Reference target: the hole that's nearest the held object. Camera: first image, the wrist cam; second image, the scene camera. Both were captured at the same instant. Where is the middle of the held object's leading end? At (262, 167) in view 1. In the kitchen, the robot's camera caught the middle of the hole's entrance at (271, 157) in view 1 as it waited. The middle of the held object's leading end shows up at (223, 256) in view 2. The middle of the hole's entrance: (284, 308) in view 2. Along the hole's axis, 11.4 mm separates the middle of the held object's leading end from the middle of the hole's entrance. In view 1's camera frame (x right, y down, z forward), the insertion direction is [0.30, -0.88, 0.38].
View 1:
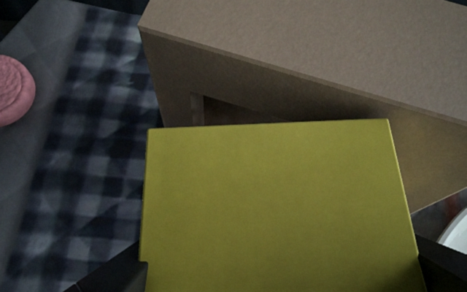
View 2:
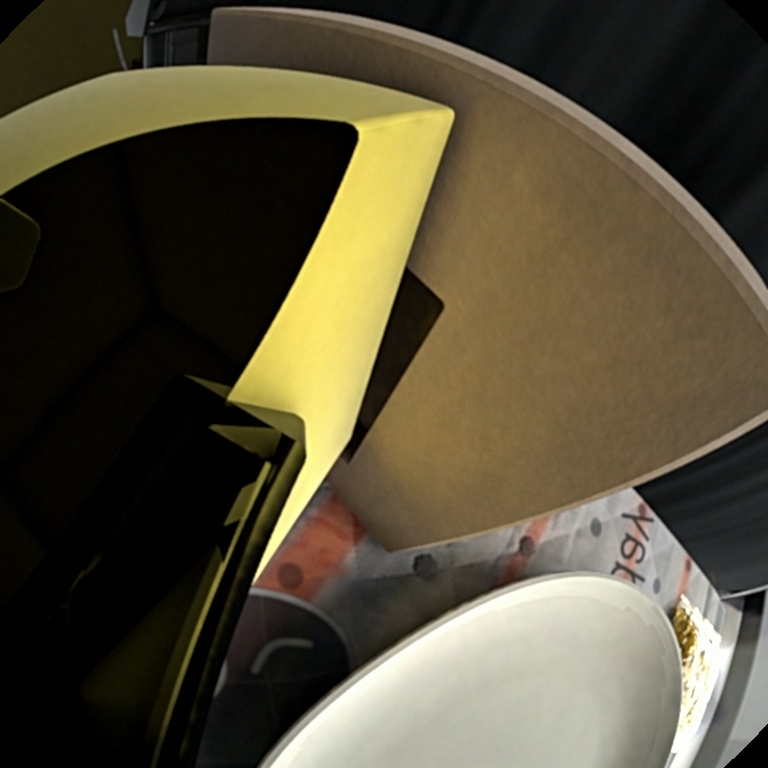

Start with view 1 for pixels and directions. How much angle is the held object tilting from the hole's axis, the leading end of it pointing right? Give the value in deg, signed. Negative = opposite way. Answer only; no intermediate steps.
-19
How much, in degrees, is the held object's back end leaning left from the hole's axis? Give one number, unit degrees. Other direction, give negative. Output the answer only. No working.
-19
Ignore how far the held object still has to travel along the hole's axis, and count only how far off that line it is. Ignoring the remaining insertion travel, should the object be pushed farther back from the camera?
Yes.
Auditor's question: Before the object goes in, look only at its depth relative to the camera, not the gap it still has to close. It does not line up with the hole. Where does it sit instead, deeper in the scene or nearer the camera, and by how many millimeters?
Nearer the camera, 17 mm
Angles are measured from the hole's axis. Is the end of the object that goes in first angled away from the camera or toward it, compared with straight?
away
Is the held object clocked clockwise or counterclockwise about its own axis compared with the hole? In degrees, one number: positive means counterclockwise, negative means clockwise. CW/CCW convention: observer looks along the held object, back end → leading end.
5
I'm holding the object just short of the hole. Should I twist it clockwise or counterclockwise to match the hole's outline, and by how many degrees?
Clockwise, 5 degrees.
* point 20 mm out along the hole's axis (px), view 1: (256, 209)
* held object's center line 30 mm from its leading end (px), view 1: (269, 268)
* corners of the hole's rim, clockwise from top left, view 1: (189, 90), (386, 150), (328, 203), (196, 161)
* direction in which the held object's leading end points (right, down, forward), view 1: [-0.03, -0.91, 0.42]
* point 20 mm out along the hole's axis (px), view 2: (197, 352)
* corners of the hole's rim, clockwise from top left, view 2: (223, 119), (446, 304), (348, 465), (231, 311)
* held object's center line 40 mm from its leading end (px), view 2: (23, 439)
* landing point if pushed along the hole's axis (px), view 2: (283, 234)
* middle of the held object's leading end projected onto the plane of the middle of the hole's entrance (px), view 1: (272, 135)
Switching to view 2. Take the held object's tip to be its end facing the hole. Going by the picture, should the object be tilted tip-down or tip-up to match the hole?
tip-down
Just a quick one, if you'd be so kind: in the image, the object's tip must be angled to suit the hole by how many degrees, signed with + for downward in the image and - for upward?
+13°
